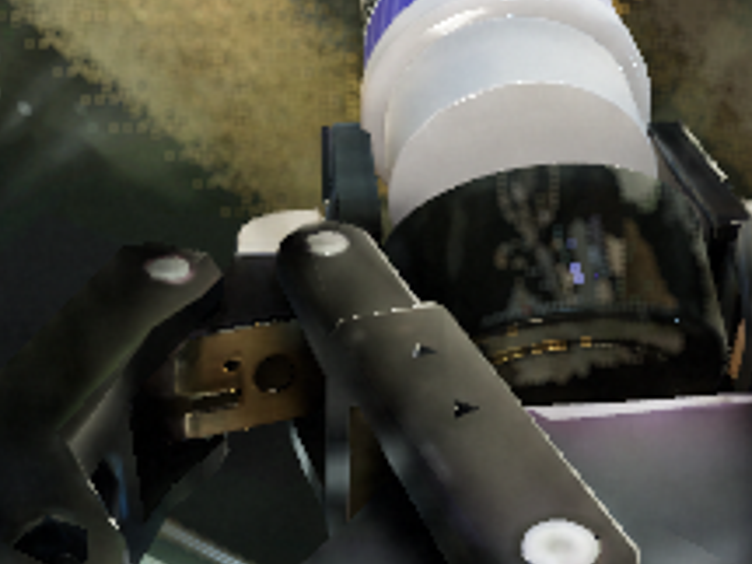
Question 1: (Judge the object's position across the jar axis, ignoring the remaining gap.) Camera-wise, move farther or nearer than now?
Nearer
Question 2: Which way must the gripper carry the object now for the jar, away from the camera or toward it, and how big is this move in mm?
Toward the camera, 5 mm.
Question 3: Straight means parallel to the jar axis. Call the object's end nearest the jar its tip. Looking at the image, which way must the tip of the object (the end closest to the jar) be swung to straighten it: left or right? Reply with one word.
left
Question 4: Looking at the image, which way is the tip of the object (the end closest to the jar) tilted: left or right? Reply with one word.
right
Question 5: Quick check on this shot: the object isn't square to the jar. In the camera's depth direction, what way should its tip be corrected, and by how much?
Away from the camera, 15°
